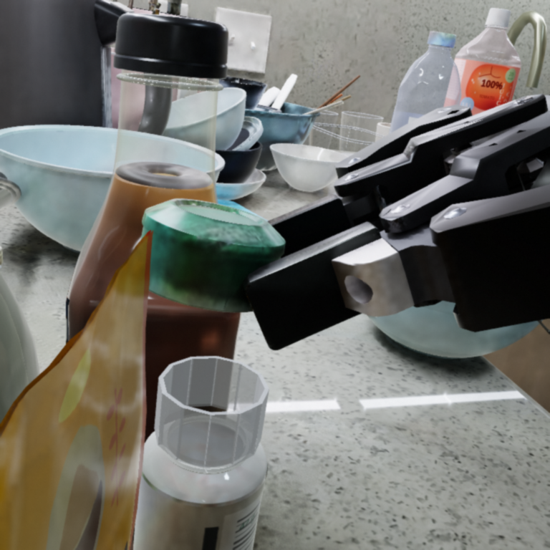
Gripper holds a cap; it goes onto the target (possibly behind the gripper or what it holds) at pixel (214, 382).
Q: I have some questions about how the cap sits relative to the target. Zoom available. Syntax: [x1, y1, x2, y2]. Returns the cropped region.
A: [40, 110, 380, 450]
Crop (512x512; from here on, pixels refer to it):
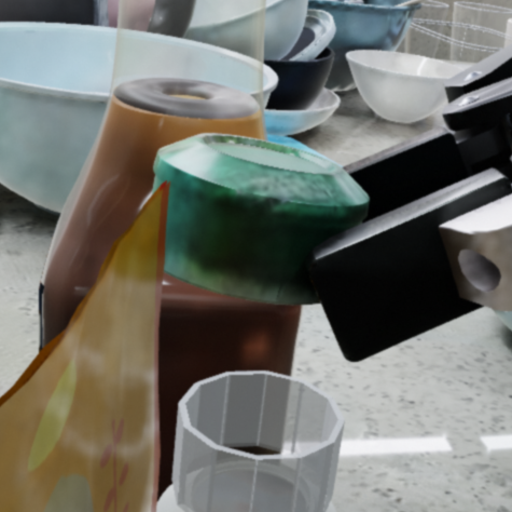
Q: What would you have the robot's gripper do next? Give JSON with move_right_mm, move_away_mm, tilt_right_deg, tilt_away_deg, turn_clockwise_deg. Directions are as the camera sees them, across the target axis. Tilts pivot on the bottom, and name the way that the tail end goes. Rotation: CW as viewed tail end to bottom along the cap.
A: {"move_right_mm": 6.7, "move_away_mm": -1.4, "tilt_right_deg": -5, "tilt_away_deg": -6, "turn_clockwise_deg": 0}
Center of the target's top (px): (262, 411)
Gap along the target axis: 30.1 mm
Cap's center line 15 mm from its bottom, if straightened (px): (253, 194)
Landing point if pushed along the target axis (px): (230, 404)
